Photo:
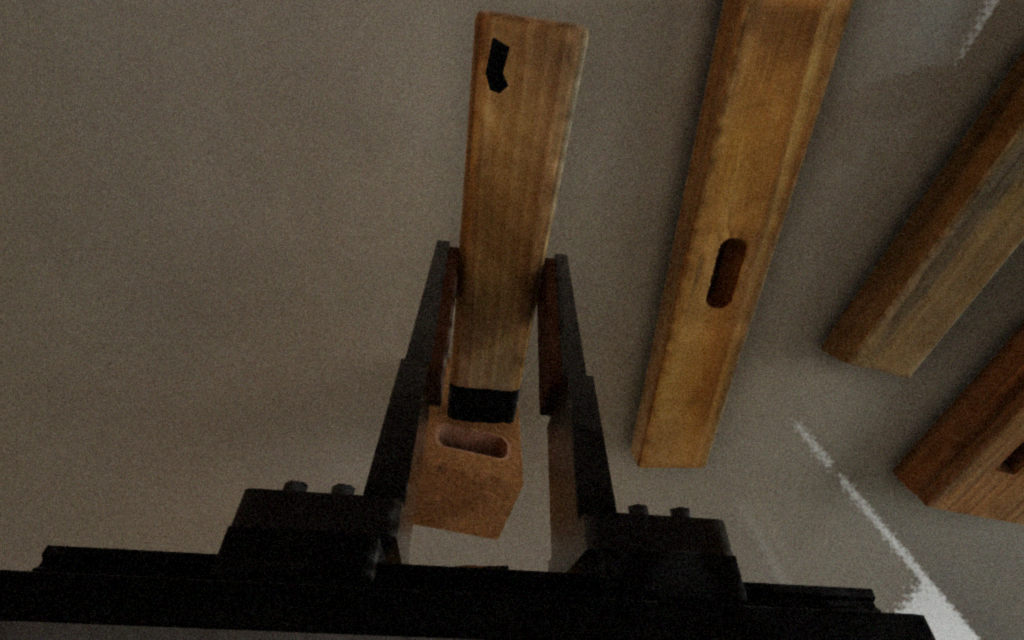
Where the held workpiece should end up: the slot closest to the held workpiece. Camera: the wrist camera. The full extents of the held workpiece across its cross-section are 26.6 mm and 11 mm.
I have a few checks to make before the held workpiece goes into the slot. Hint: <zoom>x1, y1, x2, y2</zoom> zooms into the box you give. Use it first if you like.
<zoom>390, 220, 700, 530</zoom>
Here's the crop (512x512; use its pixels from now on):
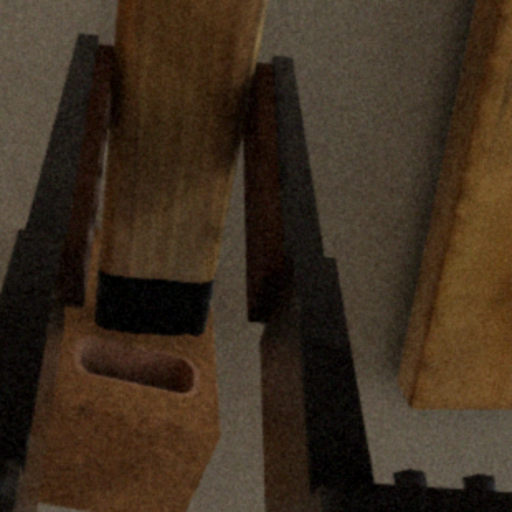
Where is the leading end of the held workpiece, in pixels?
(150,320)
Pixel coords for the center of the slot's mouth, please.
(138,365)
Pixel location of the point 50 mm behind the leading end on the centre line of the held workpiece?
(172,150)
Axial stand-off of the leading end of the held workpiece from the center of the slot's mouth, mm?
9 mm
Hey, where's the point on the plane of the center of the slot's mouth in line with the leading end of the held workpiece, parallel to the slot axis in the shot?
(140,347)
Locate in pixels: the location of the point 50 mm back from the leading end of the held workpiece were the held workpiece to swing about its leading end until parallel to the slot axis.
(217,141)
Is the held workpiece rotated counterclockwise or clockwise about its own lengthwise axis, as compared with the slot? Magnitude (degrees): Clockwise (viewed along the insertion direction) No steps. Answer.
counterclockwise, 1°
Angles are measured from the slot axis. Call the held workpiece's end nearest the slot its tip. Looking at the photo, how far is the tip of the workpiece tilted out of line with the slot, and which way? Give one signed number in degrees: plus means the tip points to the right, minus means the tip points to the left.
9°
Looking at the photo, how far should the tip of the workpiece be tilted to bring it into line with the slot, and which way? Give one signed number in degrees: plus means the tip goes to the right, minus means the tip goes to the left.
-9°
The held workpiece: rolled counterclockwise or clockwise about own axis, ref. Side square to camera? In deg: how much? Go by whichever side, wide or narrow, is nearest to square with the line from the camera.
counterclockwise, 4°
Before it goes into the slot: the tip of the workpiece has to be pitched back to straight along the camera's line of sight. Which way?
Toward the lens
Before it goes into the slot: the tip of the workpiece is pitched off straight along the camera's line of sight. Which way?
Away from the lens
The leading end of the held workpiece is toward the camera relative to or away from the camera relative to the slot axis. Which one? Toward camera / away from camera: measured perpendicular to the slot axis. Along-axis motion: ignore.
away
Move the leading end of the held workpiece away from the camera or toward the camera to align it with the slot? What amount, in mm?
toward, 6 mm
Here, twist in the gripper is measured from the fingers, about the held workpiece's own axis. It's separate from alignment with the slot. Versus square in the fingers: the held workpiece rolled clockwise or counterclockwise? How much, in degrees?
0°
